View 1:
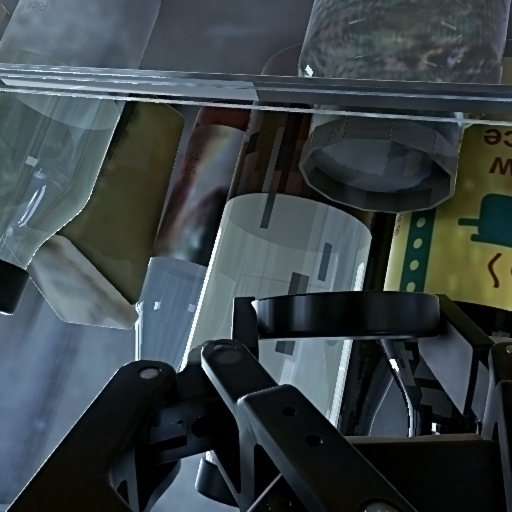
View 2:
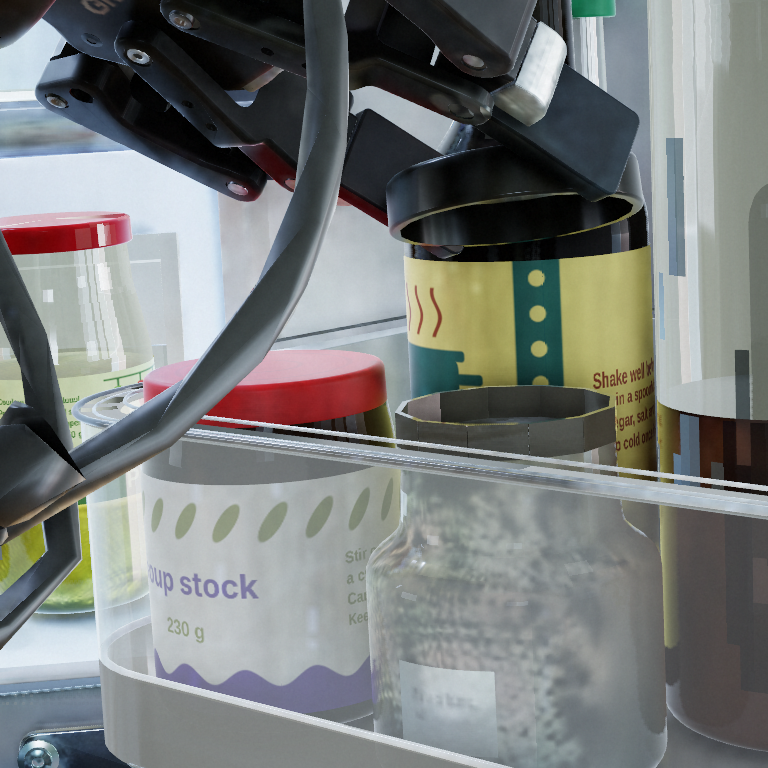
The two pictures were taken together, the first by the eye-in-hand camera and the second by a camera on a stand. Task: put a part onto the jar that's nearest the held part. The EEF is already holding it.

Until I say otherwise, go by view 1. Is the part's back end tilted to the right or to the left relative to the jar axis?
Right
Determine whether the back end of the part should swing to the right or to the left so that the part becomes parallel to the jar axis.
Left
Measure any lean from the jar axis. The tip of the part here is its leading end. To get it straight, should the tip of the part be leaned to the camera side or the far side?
Lean it 8.2° to the far side.
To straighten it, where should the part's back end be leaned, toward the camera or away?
It should be leaned toward the camera.
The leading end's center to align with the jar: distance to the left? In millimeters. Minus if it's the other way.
-2
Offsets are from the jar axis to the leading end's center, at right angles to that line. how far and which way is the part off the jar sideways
2 mm left
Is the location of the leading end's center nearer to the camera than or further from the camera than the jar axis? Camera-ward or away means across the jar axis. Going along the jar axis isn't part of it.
Further
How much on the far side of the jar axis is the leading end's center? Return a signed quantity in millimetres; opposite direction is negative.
3
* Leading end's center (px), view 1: [341, 300]
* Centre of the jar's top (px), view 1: [374, 181]
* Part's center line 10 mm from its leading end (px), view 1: [343, 332]
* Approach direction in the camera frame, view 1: [0.25, -0.93, 0.28]
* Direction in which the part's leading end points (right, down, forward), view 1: [-0.02, -0.98, 0.18]
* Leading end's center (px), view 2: [516, 221]
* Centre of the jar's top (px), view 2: [506, 403]
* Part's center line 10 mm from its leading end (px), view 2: [511, 178]
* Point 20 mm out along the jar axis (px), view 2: [503, 318]
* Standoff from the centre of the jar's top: 43 mm
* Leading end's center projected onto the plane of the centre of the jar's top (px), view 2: [522, 402]
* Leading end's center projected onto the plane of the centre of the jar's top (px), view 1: [366, 183]
